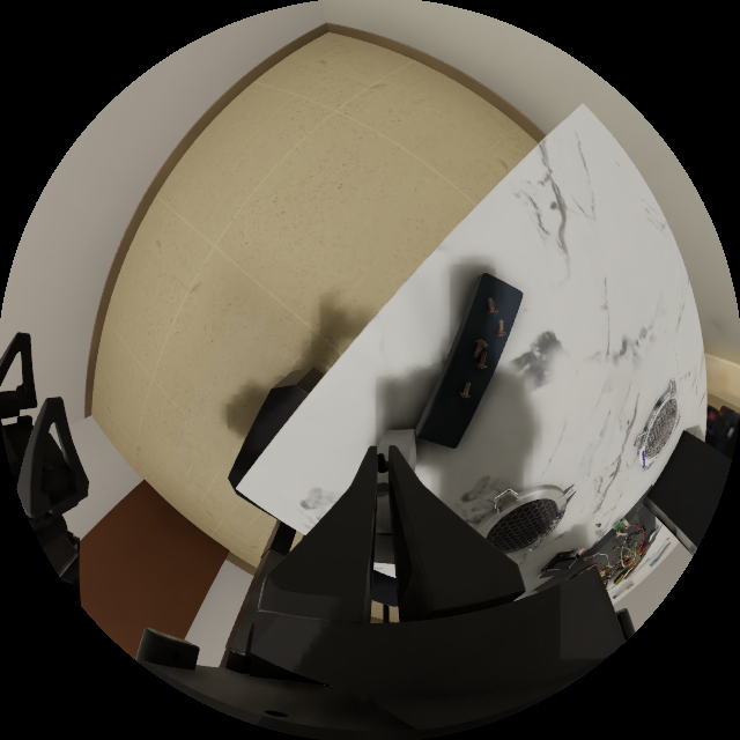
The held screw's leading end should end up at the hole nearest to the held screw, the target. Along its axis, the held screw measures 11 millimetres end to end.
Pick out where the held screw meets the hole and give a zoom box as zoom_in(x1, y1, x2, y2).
zoom_in(320, 410, 450, 540)
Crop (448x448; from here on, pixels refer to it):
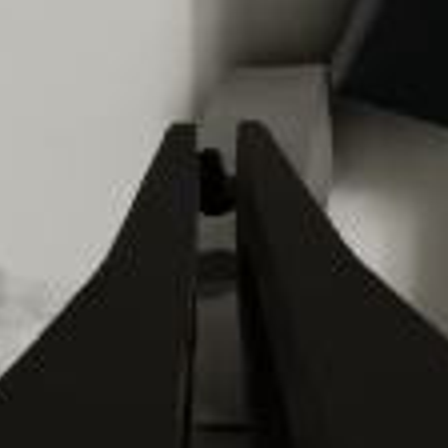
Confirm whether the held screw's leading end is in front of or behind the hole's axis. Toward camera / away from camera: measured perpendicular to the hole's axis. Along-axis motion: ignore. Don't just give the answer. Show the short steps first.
Leading end at [217, 200], hole at [209, 273]
Gap along the axis ≈ 18.7 mm
Pushed straight in, it lands at [233, 301]
Its miss has a component of 32.4 px toward the viewer
Scale that way ≈ 4.5 px/mm
Offset = 32.4 / 4.5 = 7.2 mm
Answer: In front
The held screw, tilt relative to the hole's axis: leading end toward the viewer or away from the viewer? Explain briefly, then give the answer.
If it were straight, the held screw would be seen about 53° from end-on
It's seen about 34° from end-on
Its rear end leans 53 - 34 = 19° toward the viewer, so its leading end points away from the viewer
Answer: Away
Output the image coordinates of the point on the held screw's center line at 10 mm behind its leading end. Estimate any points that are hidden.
[208, 156]
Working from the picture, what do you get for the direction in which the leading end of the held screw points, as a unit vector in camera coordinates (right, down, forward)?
[0.15, 0.82, 0.56]
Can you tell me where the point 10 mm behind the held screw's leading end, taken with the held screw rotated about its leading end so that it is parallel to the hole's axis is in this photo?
[207, 137]
